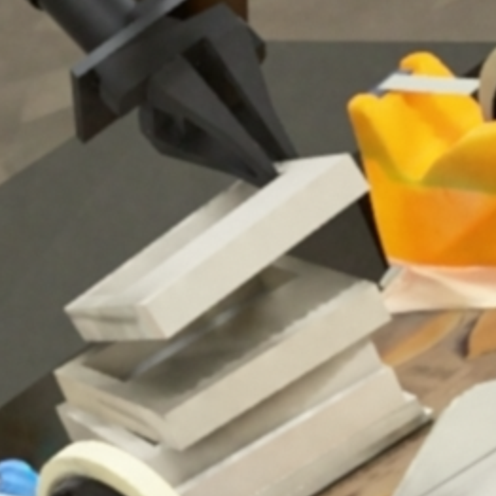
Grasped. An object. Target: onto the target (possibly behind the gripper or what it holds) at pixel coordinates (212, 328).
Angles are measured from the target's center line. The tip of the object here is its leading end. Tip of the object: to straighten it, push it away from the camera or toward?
Away
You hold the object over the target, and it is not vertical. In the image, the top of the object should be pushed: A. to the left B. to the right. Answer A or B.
B
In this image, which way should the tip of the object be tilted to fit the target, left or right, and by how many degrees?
Left, 9 degrees
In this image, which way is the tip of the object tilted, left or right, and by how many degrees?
Right, 9 degrees
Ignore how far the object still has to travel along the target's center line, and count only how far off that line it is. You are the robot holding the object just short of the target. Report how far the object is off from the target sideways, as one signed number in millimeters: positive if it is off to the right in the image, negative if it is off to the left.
+18 mm
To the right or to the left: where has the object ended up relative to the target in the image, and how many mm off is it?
To the right, 18 mm
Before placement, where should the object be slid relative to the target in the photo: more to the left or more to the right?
It should be slid more to the left.
